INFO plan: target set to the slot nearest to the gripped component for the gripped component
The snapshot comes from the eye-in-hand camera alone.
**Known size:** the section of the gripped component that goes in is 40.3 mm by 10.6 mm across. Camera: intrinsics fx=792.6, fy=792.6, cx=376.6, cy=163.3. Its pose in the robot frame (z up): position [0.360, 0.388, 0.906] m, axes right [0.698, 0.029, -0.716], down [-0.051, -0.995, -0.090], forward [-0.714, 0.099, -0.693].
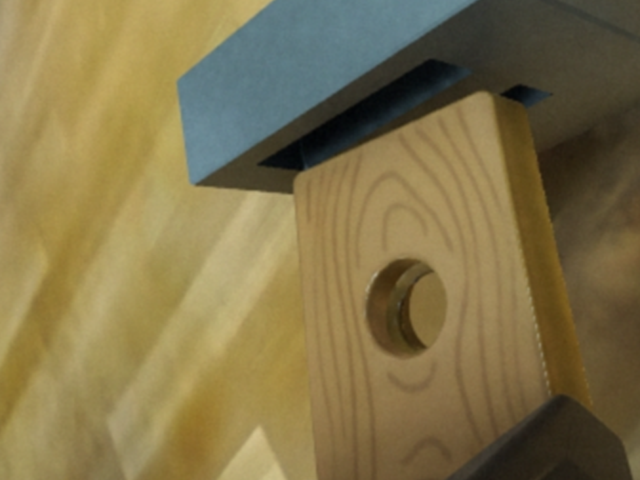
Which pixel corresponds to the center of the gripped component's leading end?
x=398, y=136
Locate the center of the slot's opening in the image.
x=358, y=121
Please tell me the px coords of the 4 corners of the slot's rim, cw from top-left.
x=254, y=165, x=427, y=57, x=477, y=71, x=305, y=171
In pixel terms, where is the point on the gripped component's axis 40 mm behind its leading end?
x=438, y=396
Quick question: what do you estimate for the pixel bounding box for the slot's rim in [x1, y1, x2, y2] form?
[254, 57, 477, 171]
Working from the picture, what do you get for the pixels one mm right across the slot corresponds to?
6.2
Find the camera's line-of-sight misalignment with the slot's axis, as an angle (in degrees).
67.8°
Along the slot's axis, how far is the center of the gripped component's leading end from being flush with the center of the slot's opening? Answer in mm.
4.0 mm
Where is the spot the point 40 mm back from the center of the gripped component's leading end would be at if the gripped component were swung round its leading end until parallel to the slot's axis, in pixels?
x=457, y=394
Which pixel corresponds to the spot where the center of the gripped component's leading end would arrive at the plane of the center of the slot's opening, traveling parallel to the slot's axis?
x=393, y=113
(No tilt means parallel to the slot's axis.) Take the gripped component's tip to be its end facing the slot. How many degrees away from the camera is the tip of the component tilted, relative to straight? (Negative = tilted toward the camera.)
2.5°
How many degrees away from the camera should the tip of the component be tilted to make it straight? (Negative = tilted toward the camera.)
-2.5°
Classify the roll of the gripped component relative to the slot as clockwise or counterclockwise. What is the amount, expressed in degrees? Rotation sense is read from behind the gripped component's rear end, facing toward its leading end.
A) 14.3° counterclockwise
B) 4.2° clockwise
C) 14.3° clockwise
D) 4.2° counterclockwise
B
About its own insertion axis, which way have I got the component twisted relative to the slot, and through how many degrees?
Clockwise, through 4.2 degrees.
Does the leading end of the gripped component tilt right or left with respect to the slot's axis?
Right
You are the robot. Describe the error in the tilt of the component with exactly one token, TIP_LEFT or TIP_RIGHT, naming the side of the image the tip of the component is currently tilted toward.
TIP_RIGHT
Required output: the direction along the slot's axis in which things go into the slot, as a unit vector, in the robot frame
[-0.32, 0.95, 0.00]
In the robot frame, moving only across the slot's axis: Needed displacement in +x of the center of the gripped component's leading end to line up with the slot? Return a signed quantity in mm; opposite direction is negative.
-4.3
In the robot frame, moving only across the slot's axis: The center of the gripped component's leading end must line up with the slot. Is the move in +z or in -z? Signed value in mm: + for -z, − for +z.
-3.6
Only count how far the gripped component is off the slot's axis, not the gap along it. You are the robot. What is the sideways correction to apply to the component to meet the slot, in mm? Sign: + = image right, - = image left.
-5.8 mm
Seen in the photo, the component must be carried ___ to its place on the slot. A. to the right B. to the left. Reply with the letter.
B
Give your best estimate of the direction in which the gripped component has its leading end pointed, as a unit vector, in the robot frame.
[-0.30, 0.95, -0.08]
